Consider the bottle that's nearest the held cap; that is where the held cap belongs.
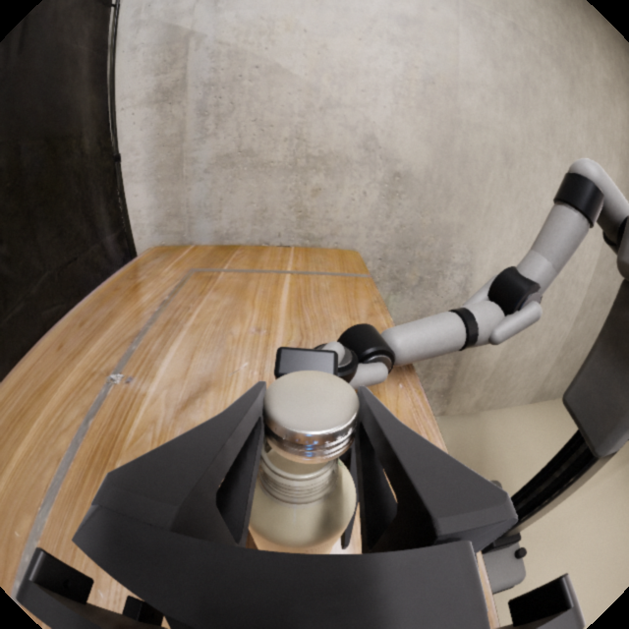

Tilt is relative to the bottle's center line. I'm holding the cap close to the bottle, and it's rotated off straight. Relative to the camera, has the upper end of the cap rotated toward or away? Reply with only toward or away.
away
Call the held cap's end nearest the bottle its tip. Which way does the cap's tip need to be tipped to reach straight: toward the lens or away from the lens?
Away from the lens, by 5°.
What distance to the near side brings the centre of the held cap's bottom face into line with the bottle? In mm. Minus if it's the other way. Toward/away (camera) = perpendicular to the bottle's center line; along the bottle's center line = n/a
6
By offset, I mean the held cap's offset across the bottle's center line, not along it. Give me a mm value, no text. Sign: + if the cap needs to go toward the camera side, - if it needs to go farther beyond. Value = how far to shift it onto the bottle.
6
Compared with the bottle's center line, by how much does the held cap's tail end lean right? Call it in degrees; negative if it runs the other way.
-1
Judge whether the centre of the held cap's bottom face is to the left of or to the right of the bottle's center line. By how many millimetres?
Right, 4 mm
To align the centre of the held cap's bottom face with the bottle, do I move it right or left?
Left
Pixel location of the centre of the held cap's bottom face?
[309, 426]
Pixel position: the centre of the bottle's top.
[299, 444]
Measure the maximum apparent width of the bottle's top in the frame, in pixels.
79 px
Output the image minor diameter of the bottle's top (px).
64 px
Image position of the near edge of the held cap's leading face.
[307, 463]
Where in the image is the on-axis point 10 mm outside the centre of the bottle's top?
[299, 430]
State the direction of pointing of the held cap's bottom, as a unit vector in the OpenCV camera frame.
[-0.05, 0.90, 0.43]
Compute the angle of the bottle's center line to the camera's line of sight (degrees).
33 degrees
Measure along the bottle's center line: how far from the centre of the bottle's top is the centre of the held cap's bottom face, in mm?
5 mm
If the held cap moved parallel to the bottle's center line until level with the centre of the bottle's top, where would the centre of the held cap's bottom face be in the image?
[309, 433]
